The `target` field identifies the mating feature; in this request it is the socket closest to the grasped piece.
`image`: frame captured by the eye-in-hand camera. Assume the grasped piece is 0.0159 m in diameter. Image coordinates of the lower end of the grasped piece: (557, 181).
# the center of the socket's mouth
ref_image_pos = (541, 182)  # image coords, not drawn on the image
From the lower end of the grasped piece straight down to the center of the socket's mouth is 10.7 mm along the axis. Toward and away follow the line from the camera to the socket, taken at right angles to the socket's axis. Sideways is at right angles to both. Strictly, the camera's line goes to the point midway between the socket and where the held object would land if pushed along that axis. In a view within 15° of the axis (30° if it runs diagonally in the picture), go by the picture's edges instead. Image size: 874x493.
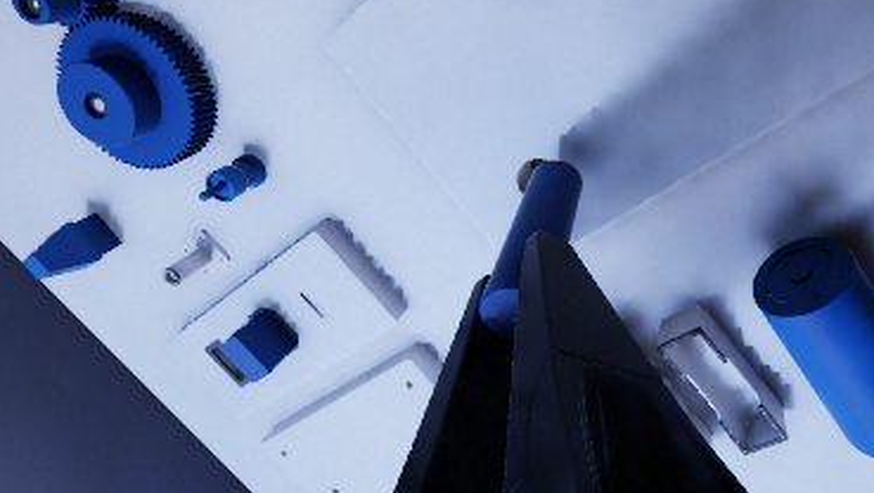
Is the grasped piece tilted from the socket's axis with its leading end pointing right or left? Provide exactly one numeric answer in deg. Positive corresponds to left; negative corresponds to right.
7
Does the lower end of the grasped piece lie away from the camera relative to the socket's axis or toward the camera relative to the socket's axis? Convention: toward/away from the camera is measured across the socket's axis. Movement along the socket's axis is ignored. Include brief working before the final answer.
Leading end at (557, 181), socket at (541, 182)
Gap along the axis ≈ 10.7 mm
Pushed straight in, it lands at (565, 165)
Its miss has a component of 26.6 px toward the camera
Scale that way ≈ 2.66 px/mm
Offset = 26.6 / 2.66 = 10.0 mm
Answer: Toward
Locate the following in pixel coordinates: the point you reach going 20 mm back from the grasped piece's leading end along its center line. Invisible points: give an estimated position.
(543, 225)
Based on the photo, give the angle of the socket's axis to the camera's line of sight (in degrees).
33
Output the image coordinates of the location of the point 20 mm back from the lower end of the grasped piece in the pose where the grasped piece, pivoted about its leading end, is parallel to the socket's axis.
(537, 217)
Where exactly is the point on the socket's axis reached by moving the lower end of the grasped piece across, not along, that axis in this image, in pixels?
(531, 198)
